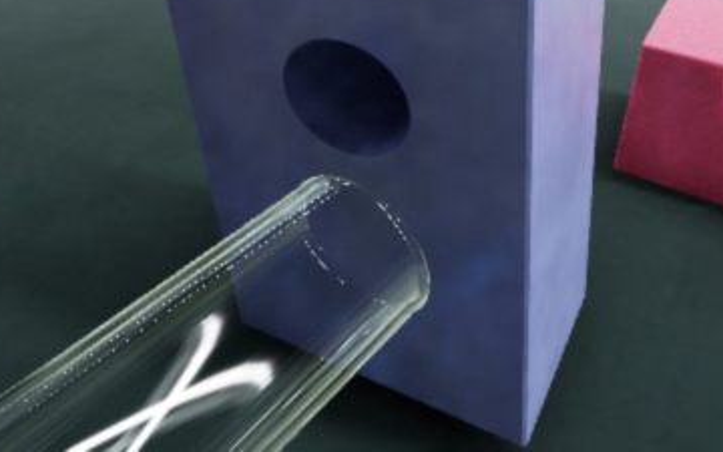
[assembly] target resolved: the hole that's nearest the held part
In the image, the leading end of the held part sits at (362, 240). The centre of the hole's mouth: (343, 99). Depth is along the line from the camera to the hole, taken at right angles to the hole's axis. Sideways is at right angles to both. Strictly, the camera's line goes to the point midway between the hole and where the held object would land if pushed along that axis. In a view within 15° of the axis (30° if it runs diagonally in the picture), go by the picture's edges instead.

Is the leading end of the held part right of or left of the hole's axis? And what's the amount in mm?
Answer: Right, 15 mm
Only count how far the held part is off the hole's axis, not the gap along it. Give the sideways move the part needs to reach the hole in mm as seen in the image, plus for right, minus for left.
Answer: -15 mm
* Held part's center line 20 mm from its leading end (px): (230, 353)
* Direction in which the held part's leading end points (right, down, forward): [0.63, -0.37, 0.68]
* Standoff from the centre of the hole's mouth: 17 mm
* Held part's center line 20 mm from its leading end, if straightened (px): (255, 370)
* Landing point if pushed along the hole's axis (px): (426, 163)
